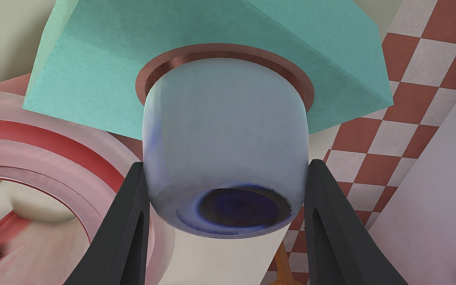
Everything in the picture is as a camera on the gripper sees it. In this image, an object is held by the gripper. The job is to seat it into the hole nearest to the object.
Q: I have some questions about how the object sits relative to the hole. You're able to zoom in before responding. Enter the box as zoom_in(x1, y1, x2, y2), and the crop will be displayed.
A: zoom_in(90, 0, 370, 280)
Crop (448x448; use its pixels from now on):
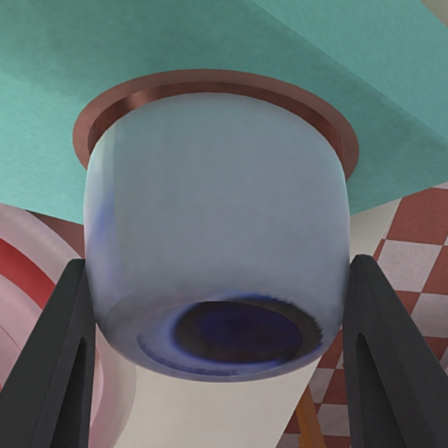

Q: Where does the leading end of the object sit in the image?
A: x=217, y=201

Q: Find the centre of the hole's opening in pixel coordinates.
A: x=216, y=169

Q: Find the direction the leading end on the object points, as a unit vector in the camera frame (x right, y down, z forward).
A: [-0.02, -0.79, 0.61]

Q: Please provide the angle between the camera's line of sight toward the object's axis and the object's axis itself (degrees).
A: 49

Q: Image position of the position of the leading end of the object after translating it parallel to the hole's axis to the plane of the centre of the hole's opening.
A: x=217, y=167

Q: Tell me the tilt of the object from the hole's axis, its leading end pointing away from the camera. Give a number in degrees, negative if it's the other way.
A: 16

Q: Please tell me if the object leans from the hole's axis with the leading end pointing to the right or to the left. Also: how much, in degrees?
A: 1 degree left

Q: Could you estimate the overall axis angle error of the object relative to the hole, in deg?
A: 16
